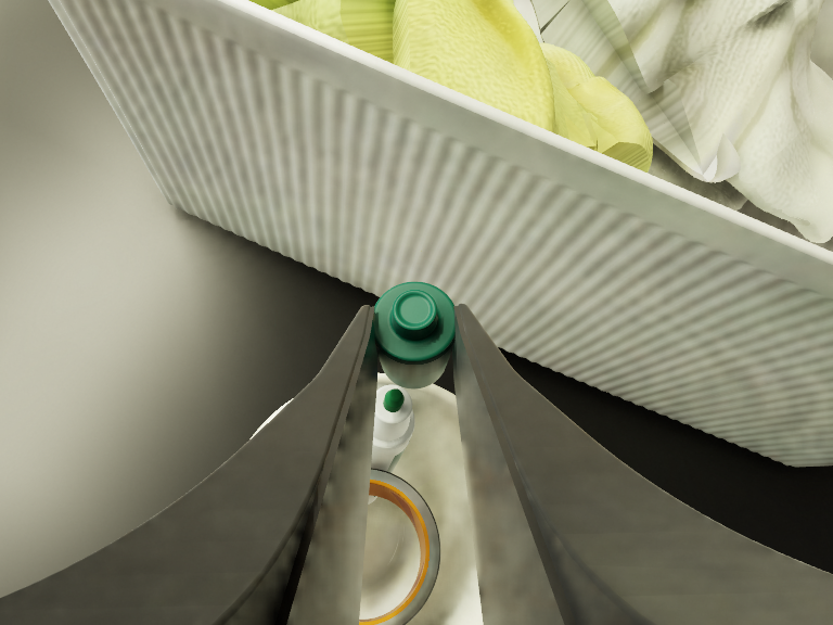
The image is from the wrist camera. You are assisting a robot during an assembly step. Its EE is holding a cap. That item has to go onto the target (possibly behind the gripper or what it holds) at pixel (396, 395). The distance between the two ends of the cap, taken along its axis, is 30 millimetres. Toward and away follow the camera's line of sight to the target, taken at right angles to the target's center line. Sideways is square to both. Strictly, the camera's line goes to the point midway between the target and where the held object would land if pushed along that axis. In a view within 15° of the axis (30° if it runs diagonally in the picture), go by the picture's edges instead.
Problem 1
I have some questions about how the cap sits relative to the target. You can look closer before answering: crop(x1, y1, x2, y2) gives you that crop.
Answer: crop(350, 280, 490, 420)
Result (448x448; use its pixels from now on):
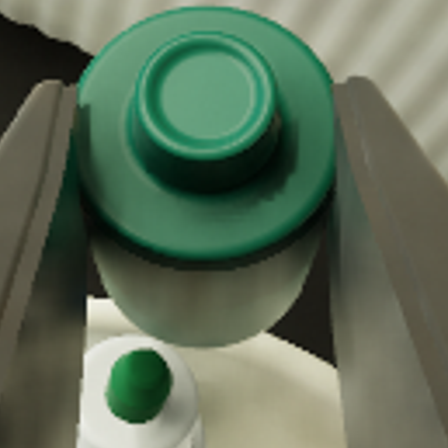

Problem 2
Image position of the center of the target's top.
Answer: (146, 368)

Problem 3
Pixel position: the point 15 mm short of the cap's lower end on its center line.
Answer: (202, 175)

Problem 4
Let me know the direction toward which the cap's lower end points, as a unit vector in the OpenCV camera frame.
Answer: [0.00, 0.42, 0.91]

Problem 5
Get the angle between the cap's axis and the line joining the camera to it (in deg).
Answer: 20.6

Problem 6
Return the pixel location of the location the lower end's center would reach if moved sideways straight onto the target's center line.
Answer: (160, 347)

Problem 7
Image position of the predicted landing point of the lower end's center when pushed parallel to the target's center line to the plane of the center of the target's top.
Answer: (189, 273)

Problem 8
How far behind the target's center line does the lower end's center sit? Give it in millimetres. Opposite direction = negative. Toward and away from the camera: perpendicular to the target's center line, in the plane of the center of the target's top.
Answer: 9
